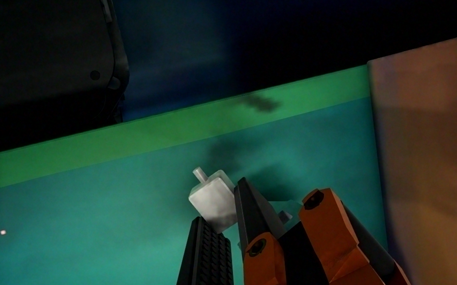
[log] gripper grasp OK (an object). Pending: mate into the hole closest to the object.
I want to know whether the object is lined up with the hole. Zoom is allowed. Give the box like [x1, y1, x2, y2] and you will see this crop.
[150, 125, 310, 285]
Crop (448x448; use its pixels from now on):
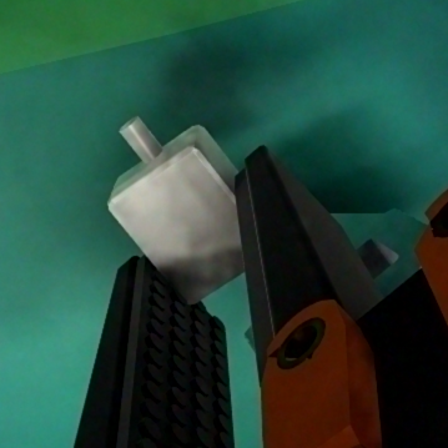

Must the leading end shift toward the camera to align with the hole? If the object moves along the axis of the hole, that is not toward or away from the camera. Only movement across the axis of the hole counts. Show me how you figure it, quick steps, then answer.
Leading end at (235, 265), hole at (338, 286)
Gap along the axis ≈ 15.0 mm
Pushed straight in, it lands at (286, 331)
Its miss has a component of 2.3 px toward the camera
Scale that way ≈ 2.47 px/mm
Offset = 2.3 / 2.47 = 0.9 mm
Answer: no

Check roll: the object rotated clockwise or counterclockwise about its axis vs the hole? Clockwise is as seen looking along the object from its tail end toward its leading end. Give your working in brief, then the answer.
Across its leading end, its midline runs from (191, 294) to (280, 236)
Matched to the hole, that would run from (192, 301) to (277, 230)
So it's rolled about 19° clockwise
Answer: clockwise

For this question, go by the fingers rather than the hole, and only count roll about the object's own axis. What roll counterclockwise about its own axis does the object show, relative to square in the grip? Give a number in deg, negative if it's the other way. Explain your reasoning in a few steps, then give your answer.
Across its leading end, its midline runs from (191, 294) to (280, 236)
Square in the fingers, that would run from (190, 296) to (280, 234)
So it's rolled about 5° clockwise
Answer: -5

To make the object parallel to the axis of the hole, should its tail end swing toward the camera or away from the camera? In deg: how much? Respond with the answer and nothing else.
away, 1°

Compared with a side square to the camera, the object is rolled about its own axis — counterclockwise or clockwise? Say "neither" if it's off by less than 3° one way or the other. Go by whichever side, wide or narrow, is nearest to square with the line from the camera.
clockwise

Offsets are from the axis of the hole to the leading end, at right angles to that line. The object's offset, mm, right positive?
-11.9 mm

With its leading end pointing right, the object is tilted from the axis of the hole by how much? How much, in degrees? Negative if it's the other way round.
0

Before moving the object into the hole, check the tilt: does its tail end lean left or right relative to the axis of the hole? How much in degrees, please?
0°
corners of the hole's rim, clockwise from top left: (280, 313), (371, 236), (401, 256), (302, 340)
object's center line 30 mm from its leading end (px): (126, 129)
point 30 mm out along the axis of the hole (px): (236, 153)
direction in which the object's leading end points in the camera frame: [0.60, 0.78, 0.17]
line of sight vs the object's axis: 69°
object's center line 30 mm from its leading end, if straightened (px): (127, 128)
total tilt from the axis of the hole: 1°
